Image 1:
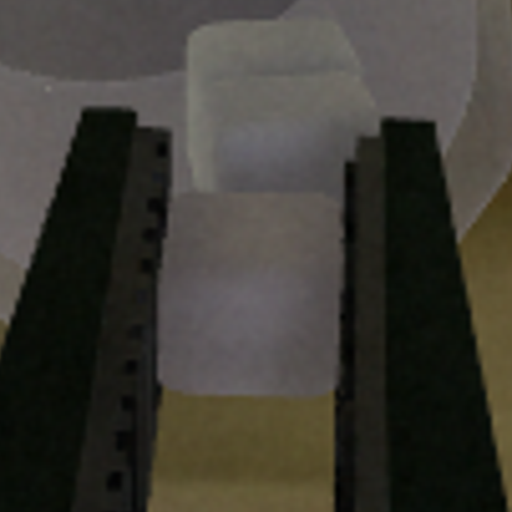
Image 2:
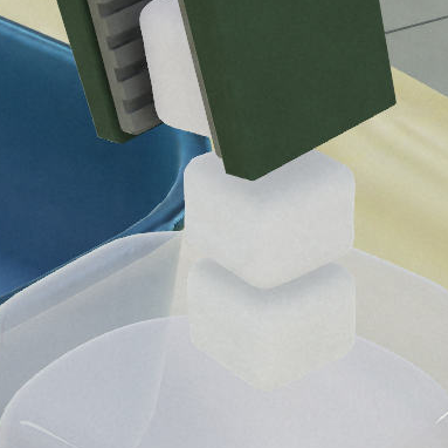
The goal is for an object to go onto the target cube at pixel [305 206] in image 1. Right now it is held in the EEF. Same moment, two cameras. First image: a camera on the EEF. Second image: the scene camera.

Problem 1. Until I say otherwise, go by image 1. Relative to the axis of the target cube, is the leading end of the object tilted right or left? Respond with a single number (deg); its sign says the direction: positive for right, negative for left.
12.4
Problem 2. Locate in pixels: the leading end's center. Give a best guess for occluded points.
(255,243)
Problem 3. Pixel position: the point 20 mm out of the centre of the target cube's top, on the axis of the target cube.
(353,316)
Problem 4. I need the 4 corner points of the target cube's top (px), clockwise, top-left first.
(226,135), (389,126), (380,273), (222,284)
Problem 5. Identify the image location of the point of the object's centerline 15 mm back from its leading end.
(248,335)
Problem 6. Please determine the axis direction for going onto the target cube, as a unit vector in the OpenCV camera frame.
[-0.23, -0.37, 0.90]
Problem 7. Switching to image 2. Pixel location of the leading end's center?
(231,123)
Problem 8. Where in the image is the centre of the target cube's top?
(269,160)
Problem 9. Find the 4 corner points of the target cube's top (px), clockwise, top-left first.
(181,155), (276,120), (357,164), (260,202)
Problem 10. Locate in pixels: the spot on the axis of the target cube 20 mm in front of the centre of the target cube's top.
(270,7)
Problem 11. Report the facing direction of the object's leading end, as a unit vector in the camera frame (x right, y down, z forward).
[0.18, 0.95, 0.24]
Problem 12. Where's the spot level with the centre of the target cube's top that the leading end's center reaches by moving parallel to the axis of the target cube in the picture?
(231,148)
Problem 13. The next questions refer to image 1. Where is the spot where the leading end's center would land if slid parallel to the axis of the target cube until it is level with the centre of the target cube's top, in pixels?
(248,226)
